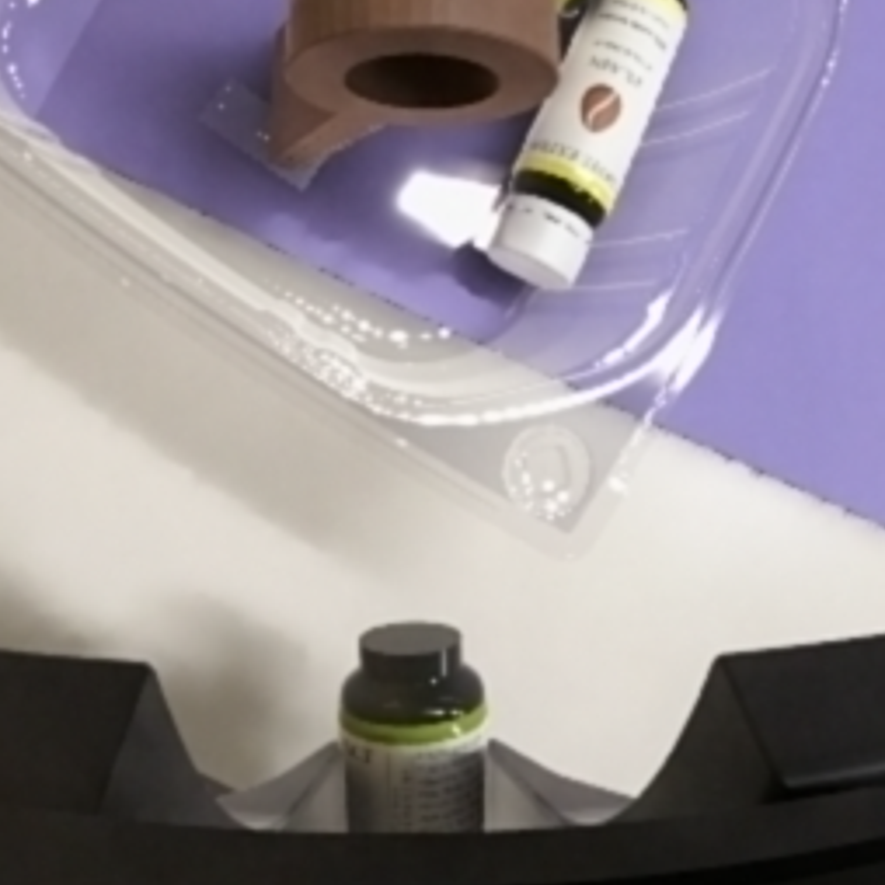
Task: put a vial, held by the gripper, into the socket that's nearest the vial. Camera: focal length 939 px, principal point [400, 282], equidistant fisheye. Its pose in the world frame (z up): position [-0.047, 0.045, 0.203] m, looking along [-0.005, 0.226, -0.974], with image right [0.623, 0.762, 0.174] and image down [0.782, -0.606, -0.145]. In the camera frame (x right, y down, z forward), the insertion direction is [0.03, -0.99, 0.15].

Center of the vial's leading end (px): [410, 637]
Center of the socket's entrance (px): [421, 83]
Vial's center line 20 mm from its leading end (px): [413, 749]
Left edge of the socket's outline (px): [343, 82]
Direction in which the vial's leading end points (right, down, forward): [-0.03, -1.00, 0.05]
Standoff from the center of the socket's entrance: 90 mm
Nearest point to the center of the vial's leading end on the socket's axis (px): [407, 636]
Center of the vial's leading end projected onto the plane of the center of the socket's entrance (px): [424, 82]
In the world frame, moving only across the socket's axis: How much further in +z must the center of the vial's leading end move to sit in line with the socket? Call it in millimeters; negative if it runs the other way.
0
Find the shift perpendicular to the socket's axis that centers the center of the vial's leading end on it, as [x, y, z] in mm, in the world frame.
[-0.2, -0.2, -0.4]
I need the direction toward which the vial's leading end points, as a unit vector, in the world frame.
[-0.80, 0.59, 0.09]
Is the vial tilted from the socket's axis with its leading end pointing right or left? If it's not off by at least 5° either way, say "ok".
ok
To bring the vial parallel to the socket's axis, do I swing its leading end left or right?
Right
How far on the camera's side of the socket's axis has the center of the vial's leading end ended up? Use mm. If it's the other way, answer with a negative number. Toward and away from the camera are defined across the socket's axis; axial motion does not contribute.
0
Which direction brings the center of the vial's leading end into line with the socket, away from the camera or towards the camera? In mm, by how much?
0 mm
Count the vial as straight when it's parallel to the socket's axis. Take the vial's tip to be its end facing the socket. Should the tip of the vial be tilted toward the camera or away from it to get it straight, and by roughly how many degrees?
Away from the camera, 6°
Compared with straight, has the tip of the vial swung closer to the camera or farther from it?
closer
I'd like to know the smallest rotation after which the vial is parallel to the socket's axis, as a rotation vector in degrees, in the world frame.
[-4, -4, -4]
